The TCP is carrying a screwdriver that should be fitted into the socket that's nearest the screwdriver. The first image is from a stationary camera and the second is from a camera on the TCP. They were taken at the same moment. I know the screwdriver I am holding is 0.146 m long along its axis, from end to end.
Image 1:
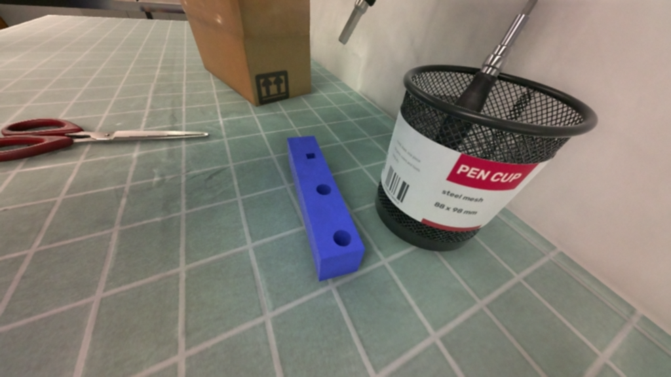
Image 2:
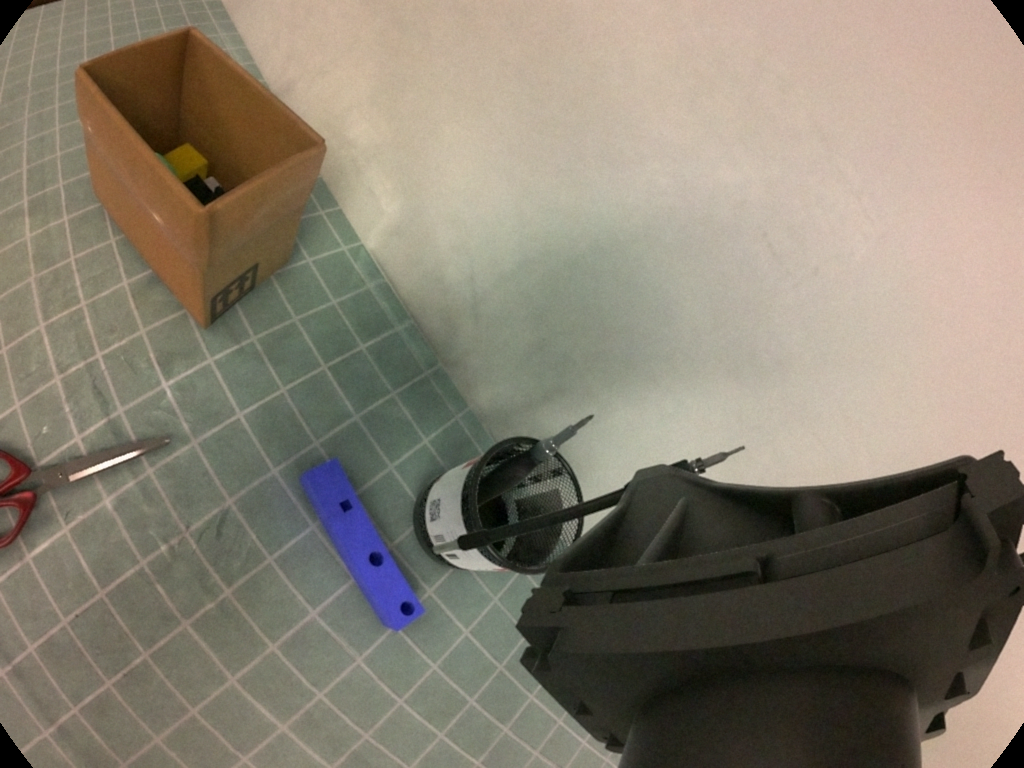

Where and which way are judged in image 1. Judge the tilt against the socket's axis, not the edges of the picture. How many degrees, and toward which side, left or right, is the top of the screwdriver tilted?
27 degrees, right
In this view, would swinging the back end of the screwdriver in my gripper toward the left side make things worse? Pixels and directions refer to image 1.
No
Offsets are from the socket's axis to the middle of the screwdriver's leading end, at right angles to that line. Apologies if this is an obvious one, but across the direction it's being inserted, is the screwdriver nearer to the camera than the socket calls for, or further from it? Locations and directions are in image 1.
further
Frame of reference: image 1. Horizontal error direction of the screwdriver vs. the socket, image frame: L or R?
R
